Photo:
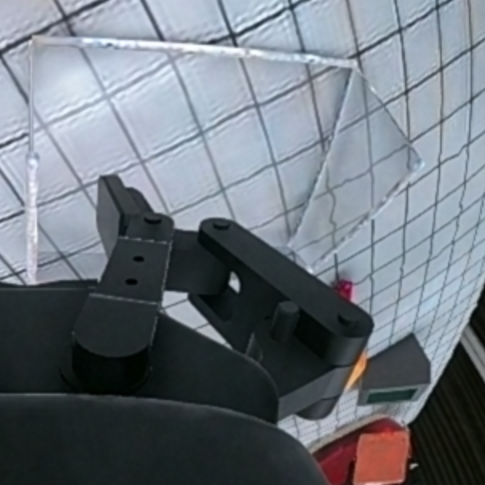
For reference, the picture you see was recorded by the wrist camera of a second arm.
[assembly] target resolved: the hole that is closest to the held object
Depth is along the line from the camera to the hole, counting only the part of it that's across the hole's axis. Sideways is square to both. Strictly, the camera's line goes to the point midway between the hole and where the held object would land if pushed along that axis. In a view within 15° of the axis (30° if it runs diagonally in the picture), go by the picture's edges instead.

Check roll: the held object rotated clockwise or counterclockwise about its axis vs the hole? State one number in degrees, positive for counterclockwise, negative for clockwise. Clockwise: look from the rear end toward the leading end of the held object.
+1
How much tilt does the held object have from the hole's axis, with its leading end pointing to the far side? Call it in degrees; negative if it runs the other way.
0
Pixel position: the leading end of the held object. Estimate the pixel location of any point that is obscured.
[383, 435]
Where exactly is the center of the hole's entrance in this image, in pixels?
[391, 396]
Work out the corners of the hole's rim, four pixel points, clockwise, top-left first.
[369, 392], [418, 388], [410, 399], [366, 403]
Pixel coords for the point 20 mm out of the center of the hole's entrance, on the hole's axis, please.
[390, 410]
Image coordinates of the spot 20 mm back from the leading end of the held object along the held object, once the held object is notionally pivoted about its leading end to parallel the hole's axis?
[381, 449]
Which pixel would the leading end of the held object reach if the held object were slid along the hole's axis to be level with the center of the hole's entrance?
[387, 398]
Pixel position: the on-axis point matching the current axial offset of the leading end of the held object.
[387, 434]
